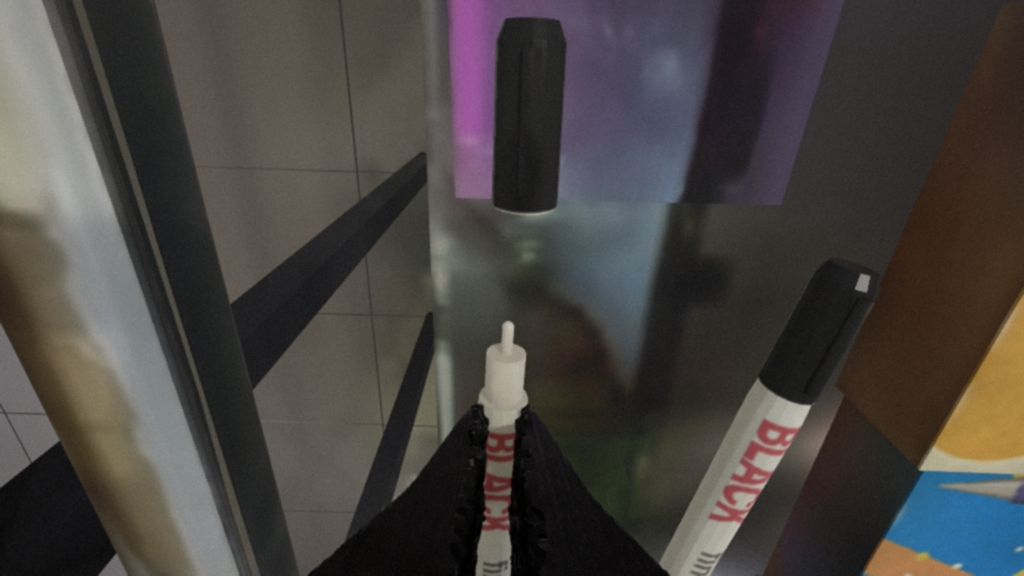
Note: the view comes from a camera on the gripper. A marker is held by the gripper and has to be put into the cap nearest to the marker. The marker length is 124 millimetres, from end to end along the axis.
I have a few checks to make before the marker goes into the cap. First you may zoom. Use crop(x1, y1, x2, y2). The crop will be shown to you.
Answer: crop(340, 120, 680, 460)
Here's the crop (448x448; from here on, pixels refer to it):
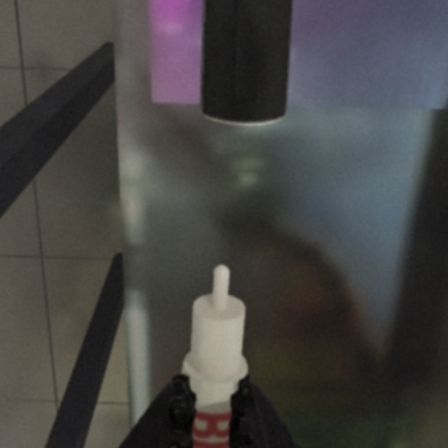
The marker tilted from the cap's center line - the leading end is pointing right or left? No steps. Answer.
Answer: right
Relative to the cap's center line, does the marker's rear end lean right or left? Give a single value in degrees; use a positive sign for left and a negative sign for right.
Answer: 2
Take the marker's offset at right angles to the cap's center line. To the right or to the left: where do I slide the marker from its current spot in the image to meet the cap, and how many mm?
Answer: To the right, 2.0 mm
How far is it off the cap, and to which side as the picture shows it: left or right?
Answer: 2.0 mm to the left
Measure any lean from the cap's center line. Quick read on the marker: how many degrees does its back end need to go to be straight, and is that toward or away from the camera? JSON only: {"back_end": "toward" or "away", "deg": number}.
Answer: {"back_end": "away", "deg": 2}
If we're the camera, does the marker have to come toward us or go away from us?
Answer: toward us
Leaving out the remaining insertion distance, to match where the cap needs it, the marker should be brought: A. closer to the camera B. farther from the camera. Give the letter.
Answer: A
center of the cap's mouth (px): (243, 113)
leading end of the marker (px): (222, 265)
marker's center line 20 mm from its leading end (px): (214, 383)
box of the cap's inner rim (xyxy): [206, 104, 279, 124]
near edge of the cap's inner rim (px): (243, 124)
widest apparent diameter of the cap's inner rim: 73 px
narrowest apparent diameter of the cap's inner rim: 19 px
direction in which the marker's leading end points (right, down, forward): [0.06, -0.92, -0.39]
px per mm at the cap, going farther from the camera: 2.2
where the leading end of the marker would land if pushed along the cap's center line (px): (226, 109)
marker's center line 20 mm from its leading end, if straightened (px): (218, 380)
